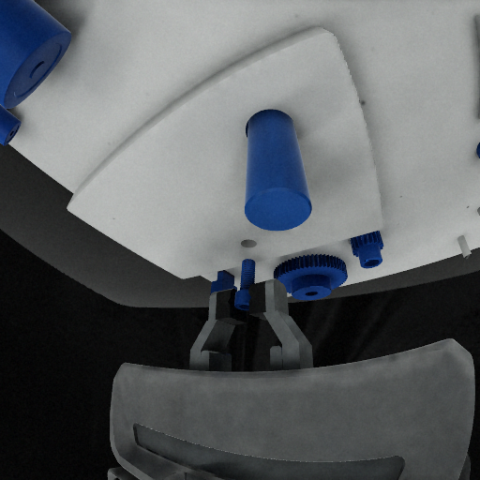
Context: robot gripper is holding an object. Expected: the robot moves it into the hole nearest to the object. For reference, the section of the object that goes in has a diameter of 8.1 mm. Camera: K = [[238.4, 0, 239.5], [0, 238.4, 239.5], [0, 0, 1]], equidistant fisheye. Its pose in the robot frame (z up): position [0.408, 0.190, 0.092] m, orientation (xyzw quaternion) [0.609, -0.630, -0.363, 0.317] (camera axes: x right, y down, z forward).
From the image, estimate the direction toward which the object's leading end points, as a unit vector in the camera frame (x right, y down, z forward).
[0.07, -0.82, 0.57]
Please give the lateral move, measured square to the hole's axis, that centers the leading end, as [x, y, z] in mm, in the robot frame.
[10.6, 0.0, 0.0]
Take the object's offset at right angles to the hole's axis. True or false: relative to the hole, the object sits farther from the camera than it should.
True
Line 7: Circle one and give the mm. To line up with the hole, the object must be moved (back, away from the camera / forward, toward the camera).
Forward, toward the camera, 10.6 mm
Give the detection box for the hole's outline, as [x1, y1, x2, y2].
[240, 239, 256, 247]
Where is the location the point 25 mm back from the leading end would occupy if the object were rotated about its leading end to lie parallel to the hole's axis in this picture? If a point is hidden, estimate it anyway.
(247, 302)
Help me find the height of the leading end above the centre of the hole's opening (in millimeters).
6.3 mm
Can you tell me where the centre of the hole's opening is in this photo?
(248, 243)
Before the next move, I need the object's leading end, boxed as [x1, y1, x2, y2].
[242, 258, 255, 265]
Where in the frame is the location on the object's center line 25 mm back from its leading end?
(246, 301)
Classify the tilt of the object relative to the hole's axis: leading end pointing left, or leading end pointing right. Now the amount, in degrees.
right, 2°
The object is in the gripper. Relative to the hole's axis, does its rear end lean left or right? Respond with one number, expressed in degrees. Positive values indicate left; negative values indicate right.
2
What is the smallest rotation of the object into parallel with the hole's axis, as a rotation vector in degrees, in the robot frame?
[1, -3, 0]
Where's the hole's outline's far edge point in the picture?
(248, 248)
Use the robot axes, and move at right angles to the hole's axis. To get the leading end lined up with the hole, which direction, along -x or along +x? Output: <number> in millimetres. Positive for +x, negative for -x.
10.6
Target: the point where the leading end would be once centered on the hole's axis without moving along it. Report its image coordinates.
(248, 253)
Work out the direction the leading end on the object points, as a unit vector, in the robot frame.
[-0.05, -0.02, -1.00]
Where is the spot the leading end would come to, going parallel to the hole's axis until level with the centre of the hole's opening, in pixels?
(249, 253)
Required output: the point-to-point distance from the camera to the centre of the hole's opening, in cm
13.6 cm
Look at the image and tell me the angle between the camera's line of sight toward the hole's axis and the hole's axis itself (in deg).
58°
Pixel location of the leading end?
(248, 262)
